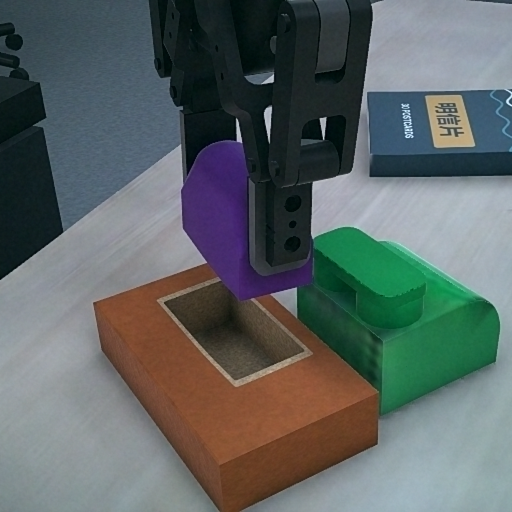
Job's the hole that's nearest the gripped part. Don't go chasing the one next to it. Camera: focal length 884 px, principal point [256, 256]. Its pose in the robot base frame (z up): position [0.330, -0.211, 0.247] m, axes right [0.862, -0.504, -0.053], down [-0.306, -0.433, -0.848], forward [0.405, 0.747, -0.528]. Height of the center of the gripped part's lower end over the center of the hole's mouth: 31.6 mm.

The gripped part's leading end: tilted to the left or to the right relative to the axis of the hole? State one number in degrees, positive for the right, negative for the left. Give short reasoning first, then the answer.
Leading end at [243, 256]
30 mm back along its center line: [243, 189]
If it were straight, that would be at [238, 190]
The difference has a component of 5.0 px to the right
At about 2.59 px/mm, that's 5.0 / 2.59 = 1.9 mm
Its top leans asin(1.9 / 30) = 4° that way, so its leading end points to the left
Final answer: -4
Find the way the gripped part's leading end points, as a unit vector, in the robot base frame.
[-0.07, 0.01, -1.00]
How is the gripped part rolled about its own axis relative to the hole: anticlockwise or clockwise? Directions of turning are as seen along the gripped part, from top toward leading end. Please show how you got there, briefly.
Across its leading end, its midline runs from [207, 264] to [278, 248]
Matched to the hole, that would run from [208, 266] to [276, 247]
So it's rolled about 6° clockwise
Final answer: clockwise
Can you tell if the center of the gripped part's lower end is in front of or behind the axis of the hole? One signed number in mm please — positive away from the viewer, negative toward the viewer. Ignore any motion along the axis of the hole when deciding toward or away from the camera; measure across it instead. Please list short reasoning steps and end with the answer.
Leading end at [243, 256], hole at [230, 325]
Gap along the axis ≈ 31.6 mm
Pushed straight in, it lands at [247, 319]
Its miss has a component of 4.4 px away from the viewer
Scale that way ≈ 1.4 px/mm
Offset = 4.4 / 1.4 = 3.1 mm
Final answer: 3.1
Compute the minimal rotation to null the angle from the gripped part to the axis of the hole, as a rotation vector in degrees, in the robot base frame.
[-1, -4, 0]
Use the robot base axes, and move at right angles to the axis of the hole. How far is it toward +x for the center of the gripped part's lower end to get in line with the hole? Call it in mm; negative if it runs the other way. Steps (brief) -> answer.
Move to the right ≈ -7.5 mm, along [0.89, -0.45, 0.00]
Move away from the viewer ≈ -3.1 mm, along [0.45, 0.89, 0.00]
x: -7.5 × 0.89 + -3.1 × 0.45 = -8.1 mm
Final answer: -8.1
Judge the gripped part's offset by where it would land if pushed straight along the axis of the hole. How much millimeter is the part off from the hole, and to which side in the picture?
7.5 mm to the right
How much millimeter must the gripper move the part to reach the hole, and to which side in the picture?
7.5 mm to the left
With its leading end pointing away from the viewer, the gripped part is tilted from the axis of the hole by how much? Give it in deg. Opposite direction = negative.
-1
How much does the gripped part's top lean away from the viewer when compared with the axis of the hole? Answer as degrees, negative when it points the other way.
1
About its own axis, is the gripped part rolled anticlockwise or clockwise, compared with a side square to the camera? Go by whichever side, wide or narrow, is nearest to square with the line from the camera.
anticlockwise
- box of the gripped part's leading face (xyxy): [180, 216, 312, 304]
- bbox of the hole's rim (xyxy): [161, 278, 306, 381]
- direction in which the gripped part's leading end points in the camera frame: [-0.01, 0.86, 0.51]
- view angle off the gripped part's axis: 60°
